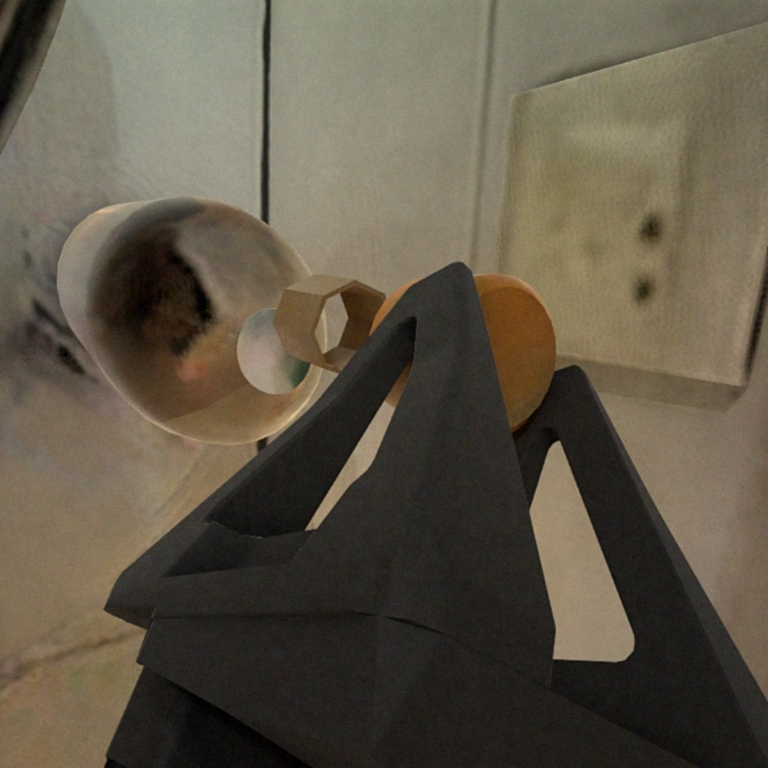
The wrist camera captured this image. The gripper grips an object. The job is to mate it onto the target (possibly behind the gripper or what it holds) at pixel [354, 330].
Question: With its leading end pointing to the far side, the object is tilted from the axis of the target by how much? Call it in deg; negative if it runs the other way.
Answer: 4
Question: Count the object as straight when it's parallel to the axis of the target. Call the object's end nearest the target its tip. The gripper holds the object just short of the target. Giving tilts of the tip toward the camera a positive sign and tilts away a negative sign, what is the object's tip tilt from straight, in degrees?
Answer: -4°
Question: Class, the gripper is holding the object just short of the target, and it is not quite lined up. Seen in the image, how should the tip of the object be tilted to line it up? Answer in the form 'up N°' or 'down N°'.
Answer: up 2°
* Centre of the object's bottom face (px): (428, 348)
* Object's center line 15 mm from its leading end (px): (467, 356)
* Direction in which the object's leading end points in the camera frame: [-0.49, -0.16, 0.85]
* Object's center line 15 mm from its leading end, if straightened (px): (470, 359)
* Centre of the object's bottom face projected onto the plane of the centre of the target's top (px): (355, 329)
